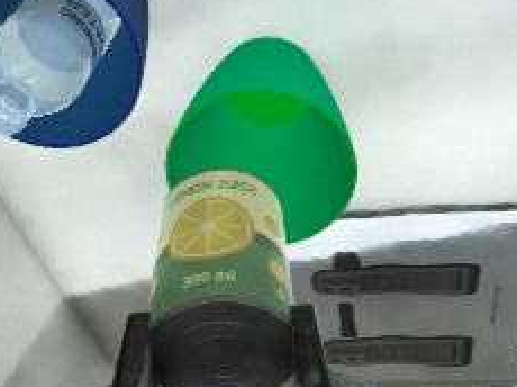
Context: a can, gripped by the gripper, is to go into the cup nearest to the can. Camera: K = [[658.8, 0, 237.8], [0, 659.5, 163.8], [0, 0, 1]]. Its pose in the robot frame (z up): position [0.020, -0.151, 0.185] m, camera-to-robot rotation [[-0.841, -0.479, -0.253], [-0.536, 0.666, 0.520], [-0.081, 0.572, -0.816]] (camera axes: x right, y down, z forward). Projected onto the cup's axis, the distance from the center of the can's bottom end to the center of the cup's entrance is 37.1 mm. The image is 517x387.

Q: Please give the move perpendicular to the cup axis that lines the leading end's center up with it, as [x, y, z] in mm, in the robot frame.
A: [-14.7, 1.0, 0.0]

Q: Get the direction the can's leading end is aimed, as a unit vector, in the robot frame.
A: [0.08, 0.07, -0.99]

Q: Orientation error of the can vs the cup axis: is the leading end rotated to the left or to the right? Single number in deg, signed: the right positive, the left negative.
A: -6

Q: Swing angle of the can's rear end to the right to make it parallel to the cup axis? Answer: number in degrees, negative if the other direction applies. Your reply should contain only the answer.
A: -6

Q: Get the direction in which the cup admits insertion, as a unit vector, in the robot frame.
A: [0.00, 0.00, -1.00]

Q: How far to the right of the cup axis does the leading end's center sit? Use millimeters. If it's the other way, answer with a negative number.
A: -13

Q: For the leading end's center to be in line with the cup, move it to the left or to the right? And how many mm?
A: 13 mm right

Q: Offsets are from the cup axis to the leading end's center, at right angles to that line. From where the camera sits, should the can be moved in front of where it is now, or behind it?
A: behind

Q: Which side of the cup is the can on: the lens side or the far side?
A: the lens side

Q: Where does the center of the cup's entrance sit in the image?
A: (260, 175)

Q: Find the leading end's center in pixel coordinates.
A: (221, 216)

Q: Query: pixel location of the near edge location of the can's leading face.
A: (226, 166)

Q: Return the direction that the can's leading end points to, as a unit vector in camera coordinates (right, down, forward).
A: [-0.02, -0.56, 0.83]

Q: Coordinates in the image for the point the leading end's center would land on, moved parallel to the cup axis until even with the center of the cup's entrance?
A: (230, 156)

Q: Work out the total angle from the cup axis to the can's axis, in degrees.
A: 6
